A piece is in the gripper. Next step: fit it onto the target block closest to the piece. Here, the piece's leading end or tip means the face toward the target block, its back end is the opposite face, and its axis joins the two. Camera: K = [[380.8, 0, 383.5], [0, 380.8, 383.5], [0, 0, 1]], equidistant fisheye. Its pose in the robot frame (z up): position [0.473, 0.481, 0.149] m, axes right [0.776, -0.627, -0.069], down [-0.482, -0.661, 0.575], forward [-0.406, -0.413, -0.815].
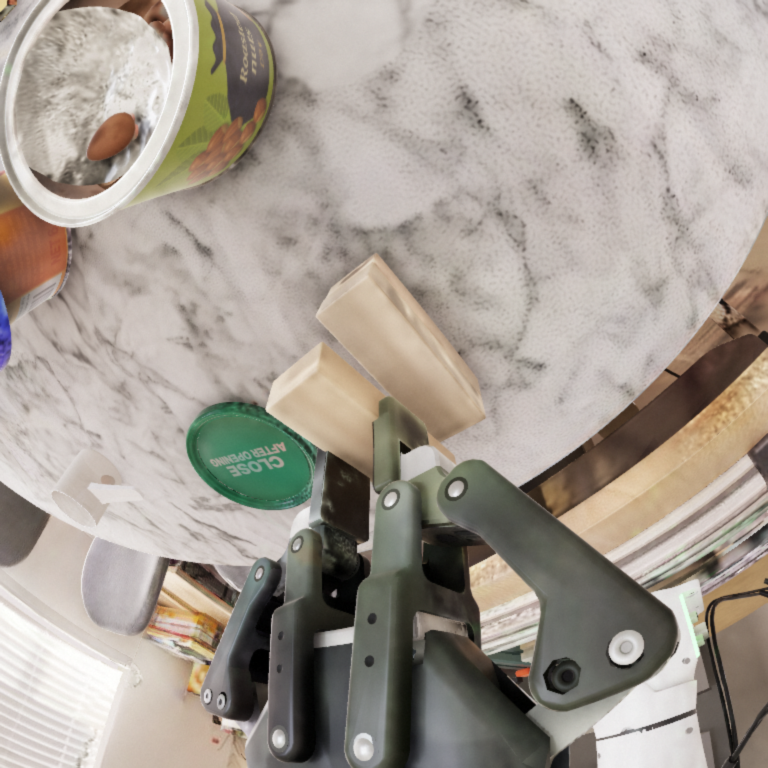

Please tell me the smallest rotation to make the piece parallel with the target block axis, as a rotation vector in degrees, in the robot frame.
[-7, -2, 0]
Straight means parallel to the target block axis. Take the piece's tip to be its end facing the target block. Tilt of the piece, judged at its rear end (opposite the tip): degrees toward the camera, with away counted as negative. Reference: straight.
-4°
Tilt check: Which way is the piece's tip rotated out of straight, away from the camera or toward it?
The tip is rotated 4° toward the camera.
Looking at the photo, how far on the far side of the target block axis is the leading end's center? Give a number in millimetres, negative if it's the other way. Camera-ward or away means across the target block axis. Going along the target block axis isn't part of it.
16
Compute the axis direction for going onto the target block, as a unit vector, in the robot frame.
[0.00, 0.00, -1.00]
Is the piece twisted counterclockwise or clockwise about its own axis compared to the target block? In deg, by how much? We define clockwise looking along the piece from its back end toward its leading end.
counterclockwise, 1 degree
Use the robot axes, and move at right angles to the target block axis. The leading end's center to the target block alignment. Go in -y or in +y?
+y
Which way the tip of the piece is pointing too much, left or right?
It points too much to the left.
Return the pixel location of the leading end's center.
(372, 422)
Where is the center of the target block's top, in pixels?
(407, 371)
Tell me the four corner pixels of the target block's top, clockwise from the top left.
(312, 316), (368, 272), (488, 418), (436, 445)
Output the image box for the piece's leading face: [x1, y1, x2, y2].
[272, 339, 455, 479]
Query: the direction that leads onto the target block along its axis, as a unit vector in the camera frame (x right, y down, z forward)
[0.07, -0.57, 0.82]
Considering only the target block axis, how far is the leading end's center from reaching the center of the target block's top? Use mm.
12 mm
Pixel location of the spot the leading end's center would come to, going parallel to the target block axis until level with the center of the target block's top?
(375, 402)
